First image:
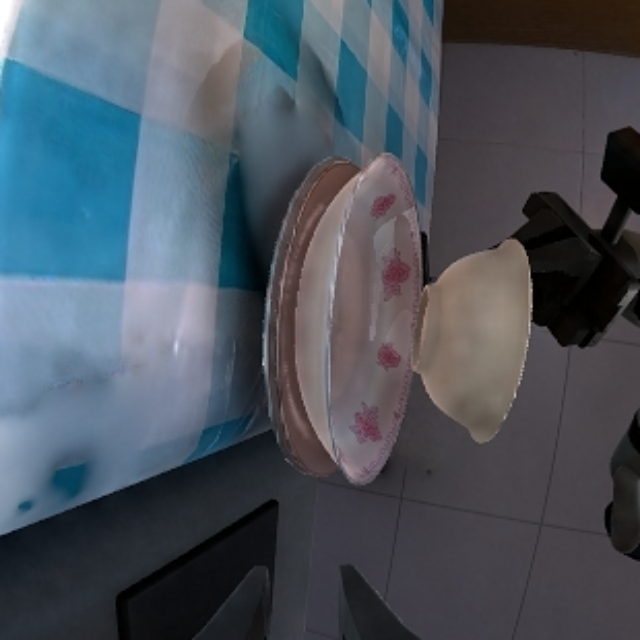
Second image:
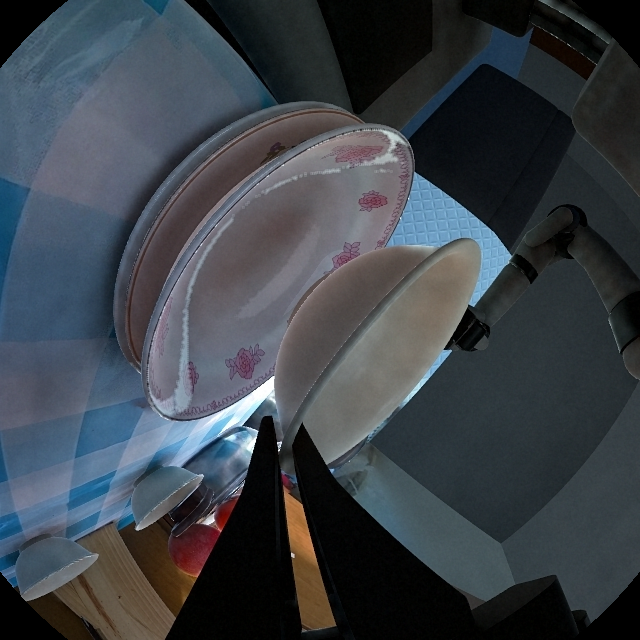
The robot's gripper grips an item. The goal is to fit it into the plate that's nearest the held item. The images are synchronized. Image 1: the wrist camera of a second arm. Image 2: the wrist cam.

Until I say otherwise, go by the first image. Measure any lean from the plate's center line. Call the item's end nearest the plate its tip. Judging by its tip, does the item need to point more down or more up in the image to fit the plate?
down
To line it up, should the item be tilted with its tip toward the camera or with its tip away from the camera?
Tilt it 18.9° with its tip away from the camera.
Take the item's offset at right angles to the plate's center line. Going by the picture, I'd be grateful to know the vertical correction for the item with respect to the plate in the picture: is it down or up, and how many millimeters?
Up, 3.0 mm
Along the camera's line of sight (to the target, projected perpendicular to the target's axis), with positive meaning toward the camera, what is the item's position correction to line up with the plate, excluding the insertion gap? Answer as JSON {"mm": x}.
{"mm": 9.4}
